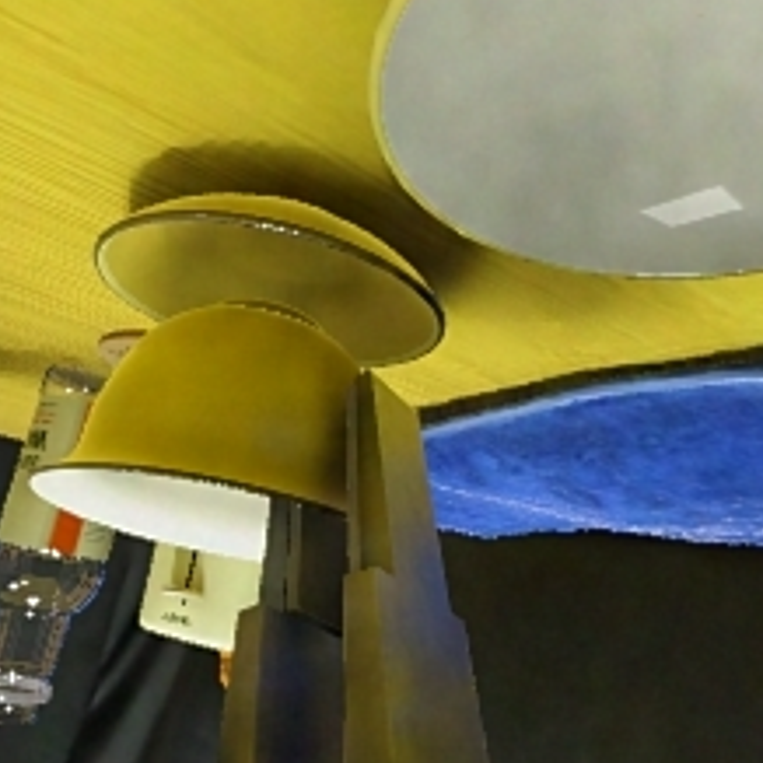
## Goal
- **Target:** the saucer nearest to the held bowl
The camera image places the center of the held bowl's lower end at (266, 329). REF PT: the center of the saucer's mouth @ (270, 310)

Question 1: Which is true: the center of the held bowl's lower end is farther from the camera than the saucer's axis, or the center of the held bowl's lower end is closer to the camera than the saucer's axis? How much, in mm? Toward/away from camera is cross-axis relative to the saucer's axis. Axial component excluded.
Can't tell exactly from this view: probably between 1.0 mm farther and 13.0 mm farther. I'd look again from closer, or from another side.
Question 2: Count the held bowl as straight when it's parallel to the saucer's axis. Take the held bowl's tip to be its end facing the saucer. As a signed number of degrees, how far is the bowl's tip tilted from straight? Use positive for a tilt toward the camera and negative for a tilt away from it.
-7.5°
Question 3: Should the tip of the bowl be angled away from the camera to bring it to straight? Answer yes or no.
no
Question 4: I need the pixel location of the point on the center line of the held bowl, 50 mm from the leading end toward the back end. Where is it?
(224, 505)
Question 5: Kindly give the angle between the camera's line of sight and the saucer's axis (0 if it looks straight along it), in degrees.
69.2°
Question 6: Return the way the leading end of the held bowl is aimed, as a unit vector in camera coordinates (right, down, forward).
[0.17, -0.91, 0.39]
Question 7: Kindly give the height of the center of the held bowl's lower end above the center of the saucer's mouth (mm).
4.3 mm
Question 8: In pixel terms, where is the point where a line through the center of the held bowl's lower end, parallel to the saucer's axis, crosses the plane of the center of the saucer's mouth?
(269, 315)
